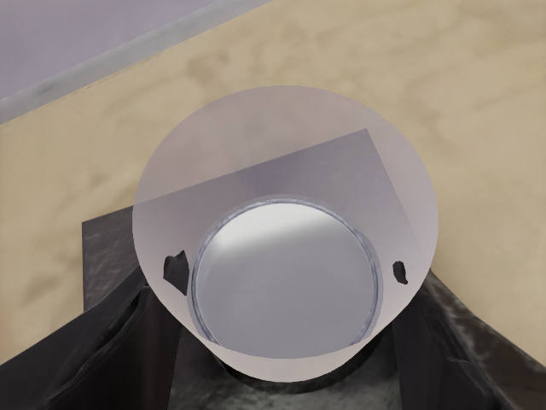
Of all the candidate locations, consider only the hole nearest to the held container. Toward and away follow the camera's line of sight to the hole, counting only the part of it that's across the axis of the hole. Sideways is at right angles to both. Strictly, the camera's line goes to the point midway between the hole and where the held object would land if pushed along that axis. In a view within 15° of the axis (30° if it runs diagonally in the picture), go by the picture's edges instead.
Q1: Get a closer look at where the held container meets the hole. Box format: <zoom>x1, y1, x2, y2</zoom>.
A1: <zoom>200, 90, 520, 410</zoom>
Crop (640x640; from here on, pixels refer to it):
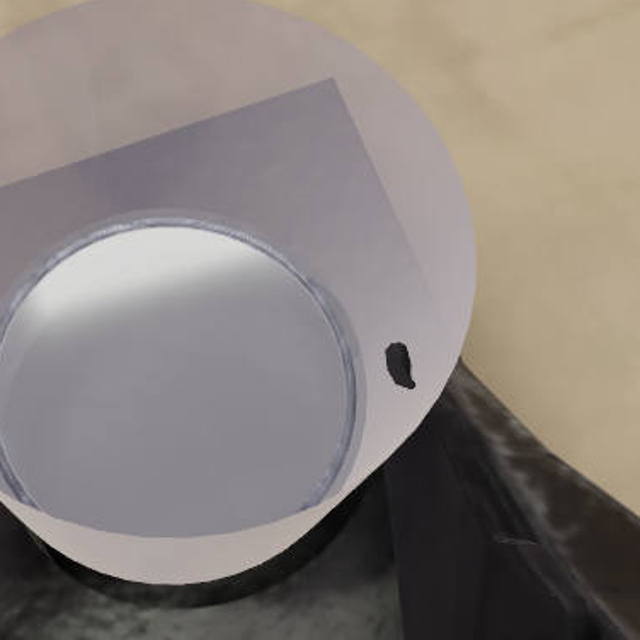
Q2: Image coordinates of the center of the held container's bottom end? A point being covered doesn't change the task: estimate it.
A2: (169, 384)
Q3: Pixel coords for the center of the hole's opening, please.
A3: (186, 411)
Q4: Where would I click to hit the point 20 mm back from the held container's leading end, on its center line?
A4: (169, 328)
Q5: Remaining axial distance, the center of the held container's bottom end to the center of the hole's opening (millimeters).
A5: 10.1 mm
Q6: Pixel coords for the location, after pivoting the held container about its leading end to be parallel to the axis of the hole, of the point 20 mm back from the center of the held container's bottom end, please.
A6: (135, 312)
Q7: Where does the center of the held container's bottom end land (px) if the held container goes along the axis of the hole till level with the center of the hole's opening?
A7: (183, 415)
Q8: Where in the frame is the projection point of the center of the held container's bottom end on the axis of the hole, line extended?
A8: (171, 380)
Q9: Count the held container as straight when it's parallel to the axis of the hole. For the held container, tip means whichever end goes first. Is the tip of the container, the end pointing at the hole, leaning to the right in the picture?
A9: No
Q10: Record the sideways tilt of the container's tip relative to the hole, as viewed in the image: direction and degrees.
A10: Left, 8°
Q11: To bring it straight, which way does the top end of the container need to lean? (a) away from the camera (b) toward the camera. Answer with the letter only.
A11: a
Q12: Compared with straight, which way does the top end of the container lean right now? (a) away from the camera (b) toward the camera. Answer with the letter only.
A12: b
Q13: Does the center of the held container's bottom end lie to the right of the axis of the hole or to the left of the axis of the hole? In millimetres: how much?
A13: Left, 0.6 mm
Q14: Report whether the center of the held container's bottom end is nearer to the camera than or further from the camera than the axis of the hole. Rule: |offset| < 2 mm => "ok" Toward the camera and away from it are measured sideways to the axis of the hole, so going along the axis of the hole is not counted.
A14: ok
